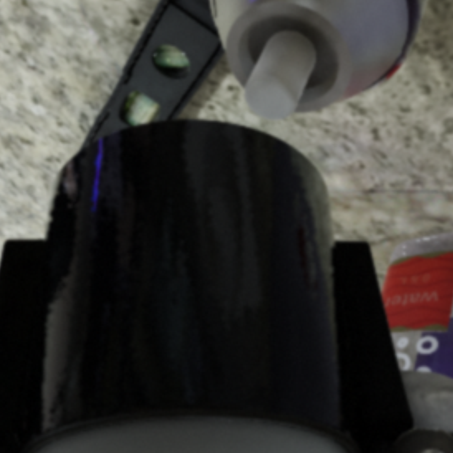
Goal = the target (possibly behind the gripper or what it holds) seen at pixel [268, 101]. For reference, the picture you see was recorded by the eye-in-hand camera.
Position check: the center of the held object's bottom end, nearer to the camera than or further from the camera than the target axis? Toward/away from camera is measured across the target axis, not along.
Nearer
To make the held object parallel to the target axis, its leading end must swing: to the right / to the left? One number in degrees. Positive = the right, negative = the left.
21
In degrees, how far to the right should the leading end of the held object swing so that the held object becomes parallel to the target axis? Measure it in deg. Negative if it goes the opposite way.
21
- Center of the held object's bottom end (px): (190, 217)
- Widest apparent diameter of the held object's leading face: 280 px
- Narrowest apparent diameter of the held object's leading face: 168 px
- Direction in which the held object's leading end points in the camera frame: [-0.02, -0.86, 0.50]
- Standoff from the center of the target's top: 37.8 mm
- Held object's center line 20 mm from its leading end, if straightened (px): (149, 304)
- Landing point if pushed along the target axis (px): (252, 87)
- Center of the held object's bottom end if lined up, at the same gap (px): (209, 232)
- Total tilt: 21°
